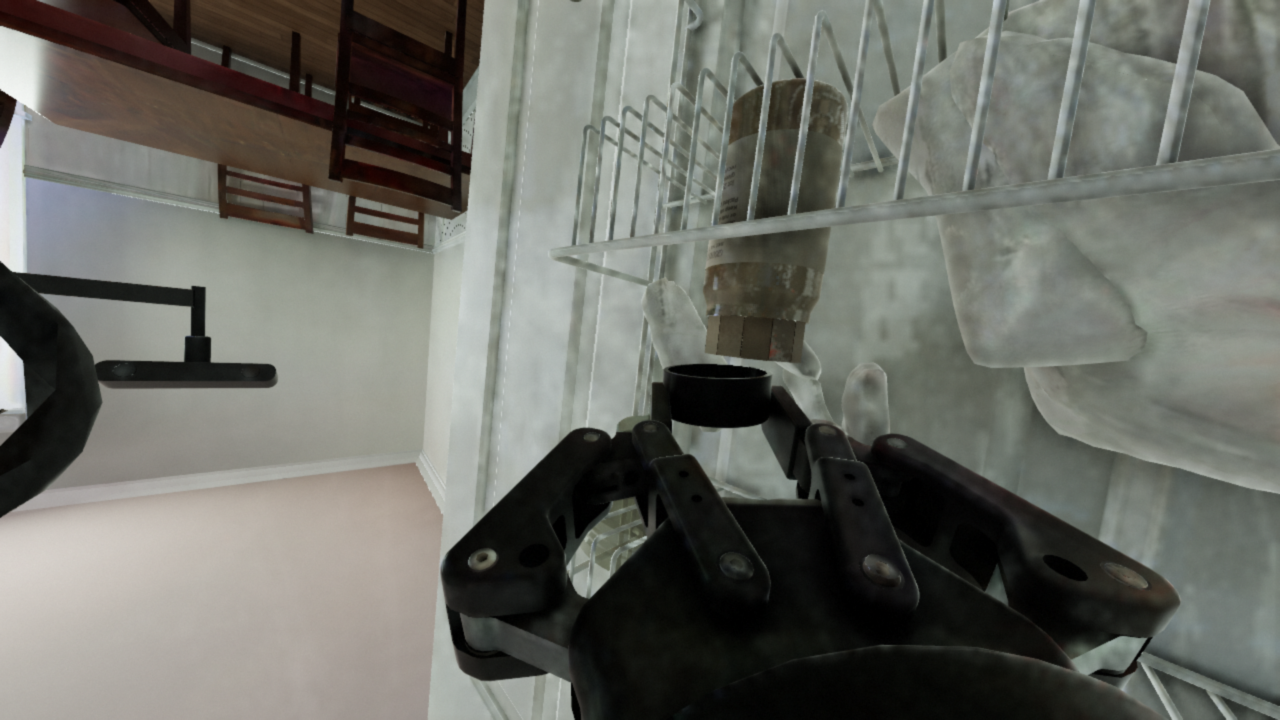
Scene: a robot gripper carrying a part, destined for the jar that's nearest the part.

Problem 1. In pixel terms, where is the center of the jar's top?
(750, 357)
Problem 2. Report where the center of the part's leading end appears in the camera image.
(716, 370)
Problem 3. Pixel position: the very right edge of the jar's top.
(800, 363)
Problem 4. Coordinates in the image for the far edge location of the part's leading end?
(718, 363)
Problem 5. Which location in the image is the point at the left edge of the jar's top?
(704, 352)
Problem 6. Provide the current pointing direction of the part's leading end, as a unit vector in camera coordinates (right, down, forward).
[0.01, -0.99, -0.12]
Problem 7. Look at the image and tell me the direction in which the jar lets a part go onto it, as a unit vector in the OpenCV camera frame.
[0.10, -0.99, -0.08]
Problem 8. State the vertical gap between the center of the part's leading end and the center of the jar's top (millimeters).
6.7 mm
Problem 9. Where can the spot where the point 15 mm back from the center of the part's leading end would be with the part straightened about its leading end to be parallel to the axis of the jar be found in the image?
(712, 405)
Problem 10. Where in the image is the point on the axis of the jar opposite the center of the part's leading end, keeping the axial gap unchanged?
(748, 373)
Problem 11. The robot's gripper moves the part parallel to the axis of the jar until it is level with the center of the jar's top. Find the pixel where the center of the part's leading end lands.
(718, 354)
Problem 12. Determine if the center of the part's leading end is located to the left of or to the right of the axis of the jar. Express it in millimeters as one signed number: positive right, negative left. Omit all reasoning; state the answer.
-13.4
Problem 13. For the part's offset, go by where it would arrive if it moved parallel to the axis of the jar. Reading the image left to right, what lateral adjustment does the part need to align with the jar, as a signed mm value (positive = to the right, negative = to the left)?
+13.4 mm
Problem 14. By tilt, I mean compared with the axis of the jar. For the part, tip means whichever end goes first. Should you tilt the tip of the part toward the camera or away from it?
away
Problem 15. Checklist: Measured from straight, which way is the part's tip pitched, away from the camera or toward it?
The tip is pitched 4° toward the camera.
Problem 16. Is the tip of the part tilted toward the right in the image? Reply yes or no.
no
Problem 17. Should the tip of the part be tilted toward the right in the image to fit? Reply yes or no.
yes
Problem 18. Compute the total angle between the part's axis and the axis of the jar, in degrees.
6°
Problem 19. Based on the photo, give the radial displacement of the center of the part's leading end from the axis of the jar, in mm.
14.0 mm
